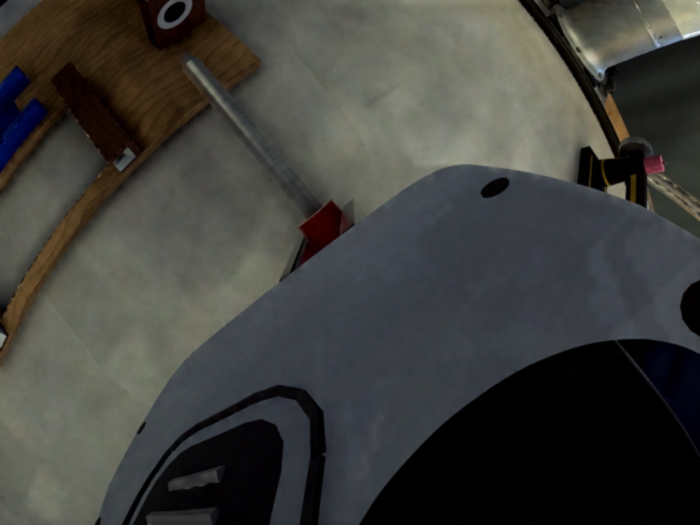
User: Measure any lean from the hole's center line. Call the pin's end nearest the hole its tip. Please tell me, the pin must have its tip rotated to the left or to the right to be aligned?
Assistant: To the left.
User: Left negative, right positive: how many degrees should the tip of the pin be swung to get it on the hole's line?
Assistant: -4°
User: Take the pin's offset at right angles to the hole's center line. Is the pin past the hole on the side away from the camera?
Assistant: No
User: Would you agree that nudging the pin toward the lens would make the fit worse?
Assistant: Yes
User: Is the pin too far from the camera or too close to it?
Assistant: Too close to the camera, by 8 mm.
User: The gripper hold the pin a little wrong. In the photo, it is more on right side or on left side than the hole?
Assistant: Left side
